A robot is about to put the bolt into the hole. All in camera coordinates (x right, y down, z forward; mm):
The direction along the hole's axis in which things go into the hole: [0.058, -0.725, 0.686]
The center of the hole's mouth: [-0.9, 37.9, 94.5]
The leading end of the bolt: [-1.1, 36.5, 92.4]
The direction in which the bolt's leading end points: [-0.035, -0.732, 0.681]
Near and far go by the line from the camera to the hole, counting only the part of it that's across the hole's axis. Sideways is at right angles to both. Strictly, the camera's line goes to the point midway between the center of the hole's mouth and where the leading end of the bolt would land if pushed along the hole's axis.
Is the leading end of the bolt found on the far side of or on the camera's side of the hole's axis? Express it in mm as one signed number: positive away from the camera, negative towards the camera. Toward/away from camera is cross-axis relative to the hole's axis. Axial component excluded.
-2.5

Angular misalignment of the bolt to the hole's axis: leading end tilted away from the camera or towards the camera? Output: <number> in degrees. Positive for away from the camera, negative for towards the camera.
0

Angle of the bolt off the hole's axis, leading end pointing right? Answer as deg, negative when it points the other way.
-5
